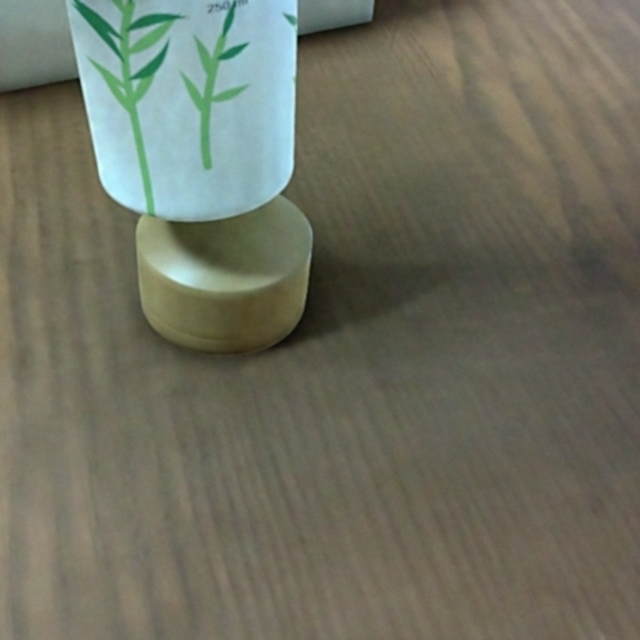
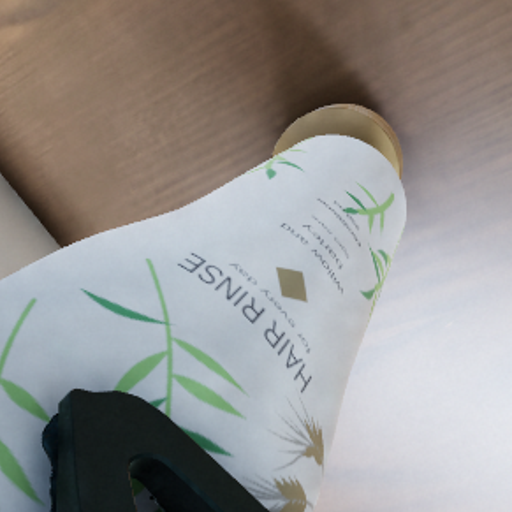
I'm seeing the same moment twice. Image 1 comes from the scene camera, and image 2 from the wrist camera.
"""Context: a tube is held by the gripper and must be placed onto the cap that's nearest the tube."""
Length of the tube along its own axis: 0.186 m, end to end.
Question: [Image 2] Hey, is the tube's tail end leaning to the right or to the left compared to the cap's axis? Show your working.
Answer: Leading end at [333, 208]
50 mm back along its center line: [292, 260]
If it were straight, that would be at [305, 247]
The difference has a component of 12.4 px to the left
At about 3.57 px/mm, that's 12.4 / 3.57 = 3.5 mm
Its tail end leans asin(3.5 / 50) = 4° that way, so its leading end points to the right
So: left

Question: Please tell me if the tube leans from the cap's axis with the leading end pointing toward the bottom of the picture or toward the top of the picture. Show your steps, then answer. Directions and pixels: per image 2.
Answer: Leading end at [333, 208]
50 mm back along its center line: [292, 260]
If it were straight, that would be at [305, 247]
The difference has a component of 14.7 px toward the bottom of the picture
At about 3.5 px/mm, that's 14.7 / 3.5 = 4.2 mm
Its tail end leans asin(4.2 / 50) = 5° that way, so its leading end points toward the top of the picture
So: up

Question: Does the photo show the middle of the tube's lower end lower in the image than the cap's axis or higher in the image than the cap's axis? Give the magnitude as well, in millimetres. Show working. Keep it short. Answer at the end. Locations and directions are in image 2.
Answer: Leading end at [333, 208], cap at [332, 176]
Gap along the axis ≈ 21.7 mm
Pushed straight on, it lands at [343, 195]
Its miss has a component of 17.8 px toward the bottom of the picture
Scale that way ≈ 2.79 px/mm
Offset = 17.8 / 2.79 = 6.4 mm
So: lower, 6.4 mm
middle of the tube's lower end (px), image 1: [197, 171]
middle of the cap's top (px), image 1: [224, 232]
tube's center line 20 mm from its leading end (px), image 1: [192, 100]
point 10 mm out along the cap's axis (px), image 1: [225, 202]
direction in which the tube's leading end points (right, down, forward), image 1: [-0.01, 0.78, 0.62]
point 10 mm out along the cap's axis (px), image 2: [328, 181]
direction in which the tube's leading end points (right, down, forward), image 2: [0.35, -0.45, 0.82]
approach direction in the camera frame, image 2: [0.28, -0.38, 0.88]
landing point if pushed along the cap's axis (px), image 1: [197, 236]

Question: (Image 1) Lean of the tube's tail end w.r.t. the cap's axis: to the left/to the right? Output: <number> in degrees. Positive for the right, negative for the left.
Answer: -3

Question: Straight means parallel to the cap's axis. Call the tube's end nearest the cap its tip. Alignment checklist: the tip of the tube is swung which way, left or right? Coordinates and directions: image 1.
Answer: right
